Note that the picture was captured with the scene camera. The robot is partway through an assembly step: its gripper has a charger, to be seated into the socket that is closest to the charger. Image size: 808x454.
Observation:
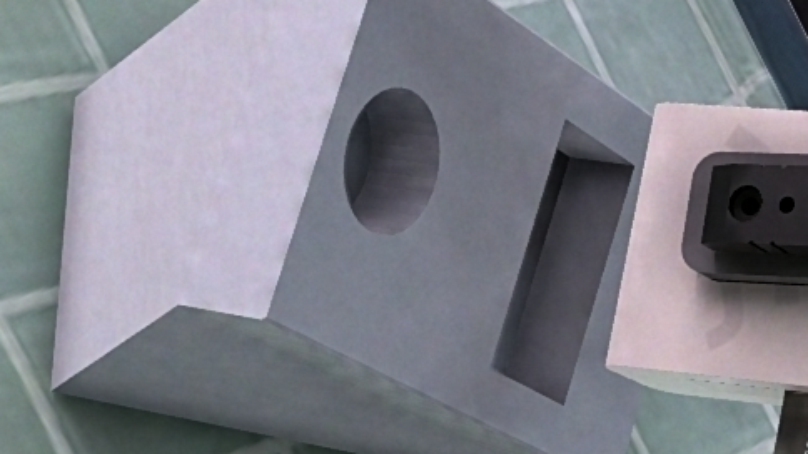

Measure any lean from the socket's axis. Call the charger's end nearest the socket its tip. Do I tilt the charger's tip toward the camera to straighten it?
No.
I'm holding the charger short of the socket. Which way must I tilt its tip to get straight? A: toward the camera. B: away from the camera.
B
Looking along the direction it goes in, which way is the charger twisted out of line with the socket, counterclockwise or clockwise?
It's twisted 4° counterclockwise out of line.
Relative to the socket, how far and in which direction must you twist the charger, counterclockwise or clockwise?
Twist it 4° clockwise.
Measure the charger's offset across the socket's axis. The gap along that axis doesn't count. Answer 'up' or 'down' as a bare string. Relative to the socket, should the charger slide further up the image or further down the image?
down
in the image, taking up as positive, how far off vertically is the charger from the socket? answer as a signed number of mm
+5.4 mm
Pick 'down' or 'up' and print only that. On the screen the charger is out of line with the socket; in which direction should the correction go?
down
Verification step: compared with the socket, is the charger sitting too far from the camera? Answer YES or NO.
NO
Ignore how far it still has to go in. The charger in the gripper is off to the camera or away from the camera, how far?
To the camera, 7.1 mm.
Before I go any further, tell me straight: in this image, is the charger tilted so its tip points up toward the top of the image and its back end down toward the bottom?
No
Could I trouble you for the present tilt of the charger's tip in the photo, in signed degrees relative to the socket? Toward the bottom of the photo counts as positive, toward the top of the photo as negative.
+3°
